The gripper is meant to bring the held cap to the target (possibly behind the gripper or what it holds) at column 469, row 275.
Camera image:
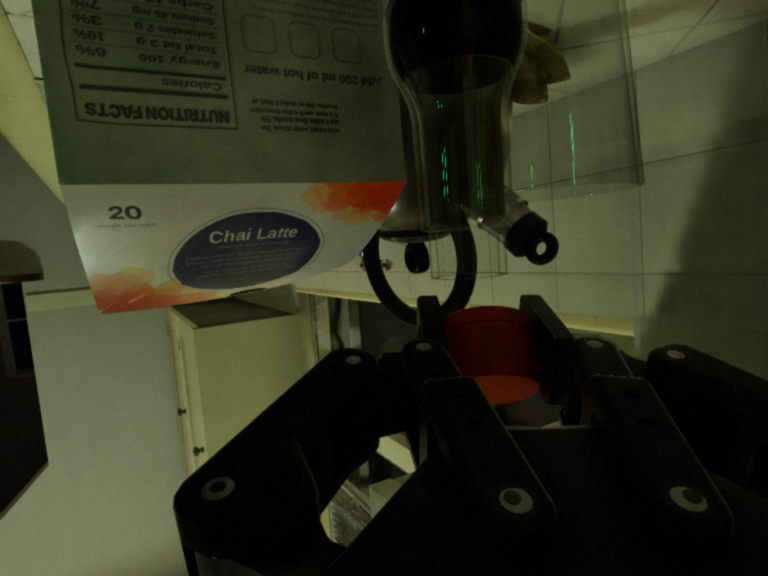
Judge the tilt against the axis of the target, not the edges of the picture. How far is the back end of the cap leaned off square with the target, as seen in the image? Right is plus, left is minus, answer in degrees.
3°

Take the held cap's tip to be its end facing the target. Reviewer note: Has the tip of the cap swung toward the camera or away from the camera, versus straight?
The tip has swung 35° away from the camera.

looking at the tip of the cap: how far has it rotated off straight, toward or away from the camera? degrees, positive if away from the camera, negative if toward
+35°

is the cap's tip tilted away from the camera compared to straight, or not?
yes

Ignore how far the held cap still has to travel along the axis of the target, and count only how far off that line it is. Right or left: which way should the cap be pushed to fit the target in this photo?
It should be pushed to the left.

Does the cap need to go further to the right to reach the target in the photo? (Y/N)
N
